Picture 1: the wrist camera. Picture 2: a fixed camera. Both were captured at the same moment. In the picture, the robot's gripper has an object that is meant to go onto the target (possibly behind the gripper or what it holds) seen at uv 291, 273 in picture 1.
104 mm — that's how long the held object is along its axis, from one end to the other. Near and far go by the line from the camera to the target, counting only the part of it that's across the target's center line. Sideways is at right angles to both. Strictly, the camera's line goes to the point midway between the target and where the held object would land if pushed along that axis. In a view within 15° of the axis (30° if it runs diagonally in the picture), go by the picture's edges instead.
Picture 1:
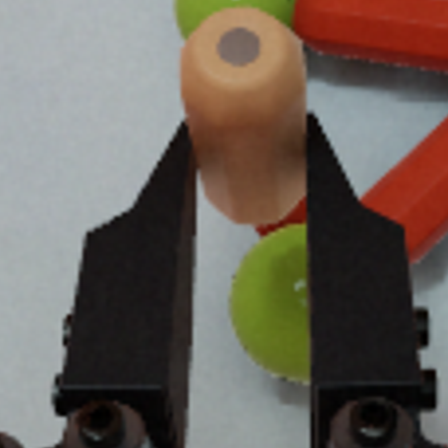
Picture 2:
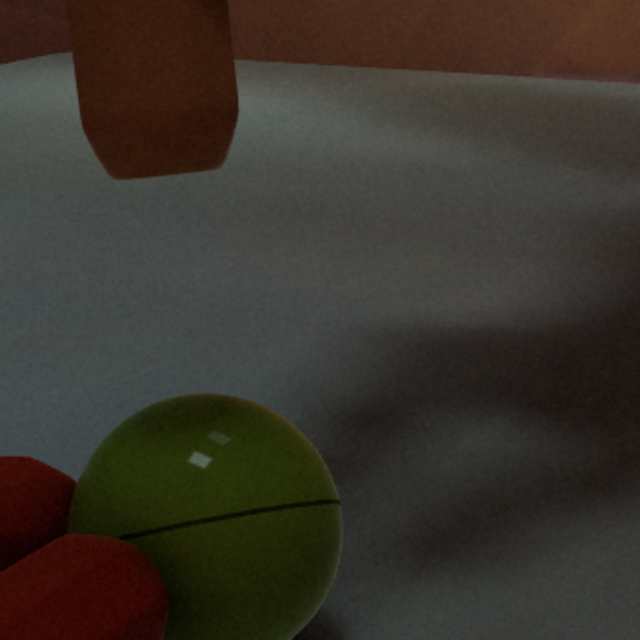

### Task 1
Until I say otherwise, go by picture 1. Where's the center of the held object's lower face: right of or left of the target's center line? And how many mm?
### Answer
1.7 mm left

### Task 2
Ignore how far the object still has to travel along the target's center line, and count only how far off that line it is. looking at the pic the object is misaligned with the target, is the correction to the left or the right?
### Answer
to the right

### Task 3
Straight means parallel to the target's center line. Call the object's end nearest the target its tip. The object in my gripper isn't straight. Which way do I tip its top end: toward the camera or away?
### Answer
Away from the camera.

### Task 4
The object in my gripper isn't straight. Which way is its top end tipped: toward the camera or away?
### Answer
Toward the camera.

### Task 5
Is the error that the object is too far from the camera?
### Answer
Yes

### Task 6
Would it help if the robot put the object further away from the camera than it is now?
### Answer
No

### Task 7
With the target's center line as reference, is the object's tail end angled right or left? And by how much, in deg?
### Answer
8.1° right
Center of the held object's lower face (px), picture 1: (262, 241)
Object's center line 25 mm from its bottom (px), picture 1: (256, 194)
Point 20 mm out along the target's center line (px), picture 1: (267, 232)
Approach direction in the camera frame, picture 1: [0.28, 0.52, 0.81]
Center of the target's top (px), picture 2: (202, 402)
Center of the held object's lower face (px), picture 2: (194, 403)
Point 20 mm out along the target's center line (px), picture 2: (197, 244)
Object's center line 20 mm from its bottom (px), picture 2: (174, 232)
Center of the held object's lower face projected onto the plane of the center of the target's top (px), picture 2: (194, 428)
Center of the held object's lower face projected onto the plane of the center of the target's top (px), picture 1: (266, 247)

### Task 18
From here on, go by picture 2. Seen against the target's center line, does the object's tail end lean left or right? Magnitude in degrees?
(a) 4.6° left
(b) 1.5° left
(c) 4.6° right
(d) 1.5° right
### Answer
a

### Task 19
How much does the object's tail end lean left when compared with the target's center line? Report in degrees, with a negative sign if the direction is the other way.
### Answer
4.6
